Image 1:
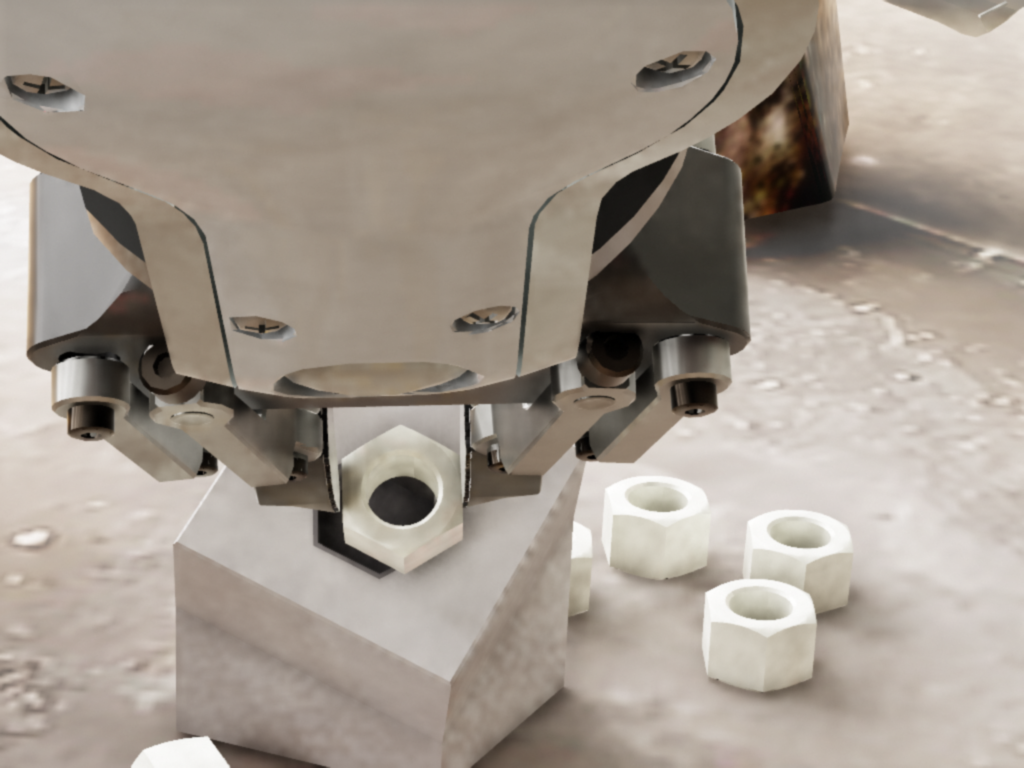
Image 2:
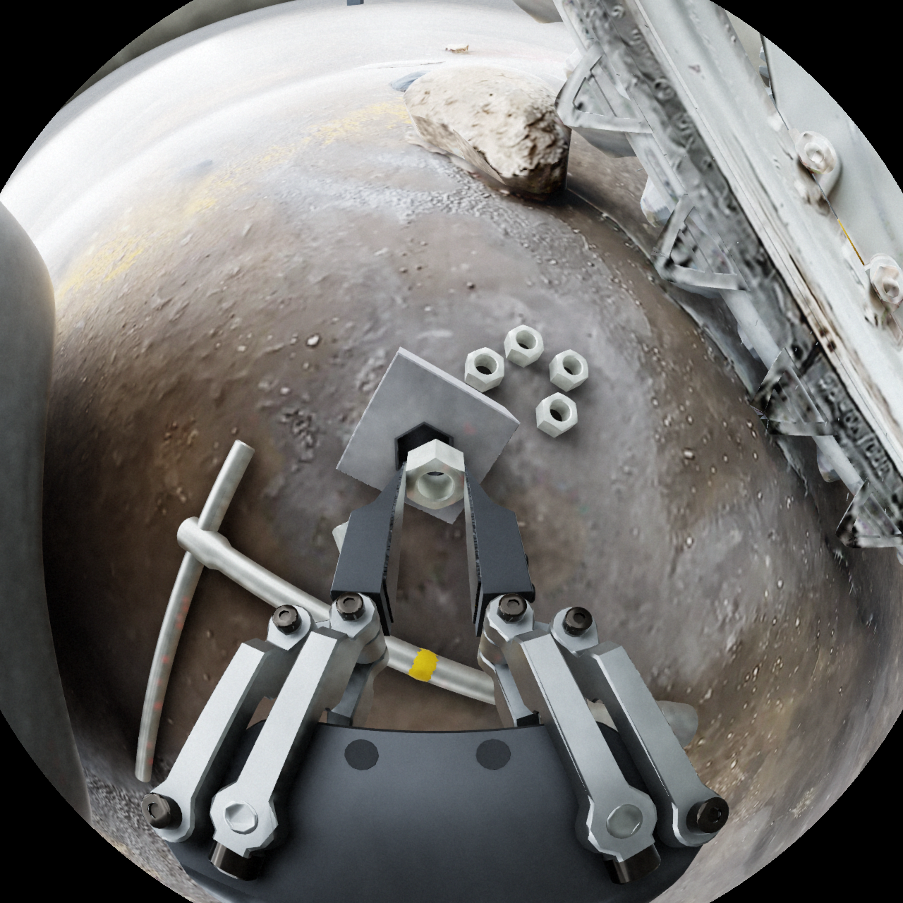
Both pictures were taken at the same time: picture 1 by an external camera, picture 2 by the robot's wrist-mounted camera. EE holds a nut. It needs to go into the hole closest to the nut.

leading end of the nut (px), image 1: (403, 510)
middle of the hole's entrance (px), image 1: (377, 511)
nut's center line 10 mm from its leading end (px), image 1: (402, 495)
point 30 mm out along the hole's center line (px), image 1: (385, 426)
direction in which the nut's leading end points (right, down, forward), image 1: [-0.02, 0.29, 0.96]
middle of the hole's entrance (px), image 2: (424, 453)
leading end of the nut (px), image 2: (435, 462)
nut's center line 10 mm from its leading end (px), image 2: (435, 479)
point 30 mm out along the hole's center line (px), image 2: (427, 490)
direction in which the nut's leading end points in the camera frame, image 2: [-0.03, -0.55, 0.83]
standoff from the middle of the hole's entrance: 4 mm
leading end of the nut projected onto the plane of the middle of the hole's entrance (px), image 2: (434, 458)
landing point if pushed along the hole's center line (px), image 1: (401, 521)
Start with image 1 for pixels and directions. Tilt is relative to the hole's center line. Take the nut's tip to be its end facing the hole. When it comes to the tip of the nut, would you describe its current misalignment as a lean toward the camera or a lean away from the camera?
Away
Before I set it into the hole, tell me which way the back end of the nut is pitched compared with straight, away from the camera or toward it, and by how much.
Toward the camera by 13°
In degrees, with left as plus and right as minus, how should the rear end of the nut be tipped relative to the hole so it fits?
-2°
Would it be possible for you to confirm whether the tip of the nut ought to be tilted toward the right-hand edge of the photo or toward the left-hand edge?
It ought to be tilted toward the left-hand edge.
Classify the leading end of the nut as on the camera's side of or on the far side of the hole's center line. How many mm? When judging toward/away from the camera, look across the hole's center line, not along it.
2 mm to the camera's side
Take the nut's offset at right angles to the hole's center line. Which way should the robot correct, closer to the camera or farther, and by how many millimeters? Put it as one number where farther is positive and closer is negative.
+2 mm
